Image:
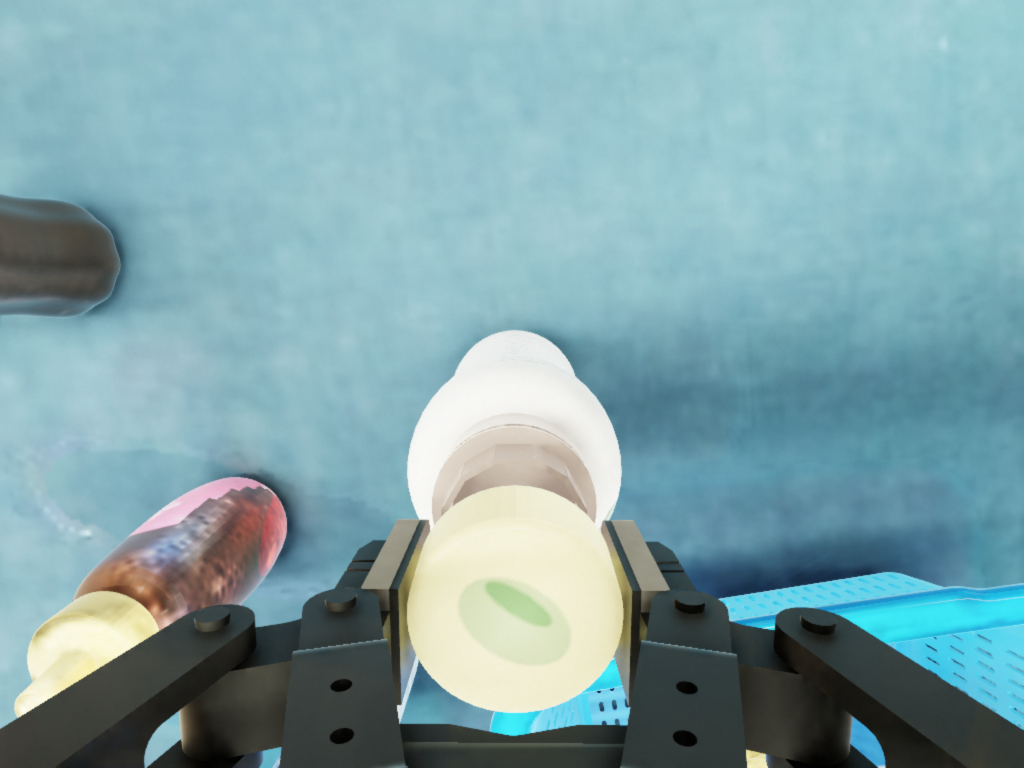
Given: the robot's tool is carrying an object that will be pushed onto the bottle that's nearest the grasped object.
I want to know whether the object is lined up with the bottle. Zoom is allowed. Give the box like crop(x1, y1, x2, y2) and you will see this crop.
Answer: crop(330, 360, 630, 660)
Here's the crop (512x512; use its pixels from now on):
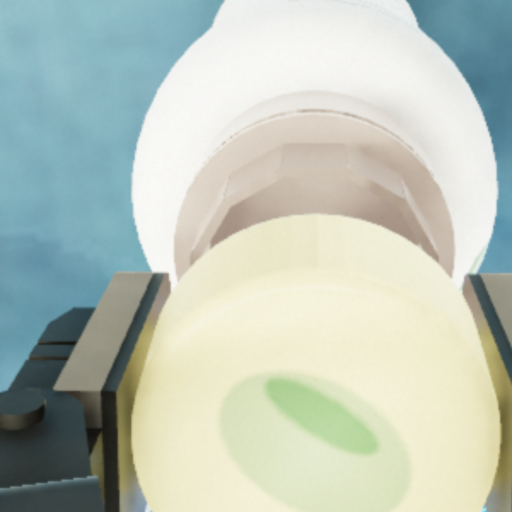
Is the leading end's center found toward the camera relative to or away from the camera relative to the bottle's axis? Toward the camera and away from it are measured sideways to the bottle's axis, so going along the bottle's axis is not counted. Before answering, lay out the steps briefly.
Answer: Leading end at [315, 363], bottle at [314, 287]
Gap along the axis ≈ 15.1 mm
Pushed straight on, it lands at [316, 317]
Its miss has a component of 29.5 px away from the camera
Scale that way ≈ 7.08 px/mm
Offset = 29.5 / 7.08 = 4.2 mm
Answer: away
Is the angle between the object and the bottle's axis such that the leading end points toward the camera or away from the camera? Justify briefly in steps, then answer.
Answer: Leading end at [315, 363]
10 mm back along its center line: [315, 407]
If it were straight, that would be at [315, 400]
The difference has a component of 7.3 px away from the camera
At about 8.3 px/mm, that's 7.3 / 8.3 = 0.9 mm
Its back end leans asin(0.9 / 10) = 5° that way, so its leading end points toward the camera
Answer: toward
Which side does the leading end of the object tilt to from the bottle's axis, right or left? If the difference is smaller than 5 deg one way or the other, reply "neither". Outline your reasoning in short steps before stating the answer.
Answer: Leading end at [315, 363]
10 mm back along its center line: [315, 407]
If it were straight, that would be at [315, 400]
The difference has a component of 0.1 px left
At about 8.77 px/mm, that's 0.1 / 8.77 = 0.0 mm
Its back end leans asin(0.0 / 10) = 0° that way
Answer: neither
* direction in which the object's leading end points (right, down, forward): [0.01, -0.22, 0.97]
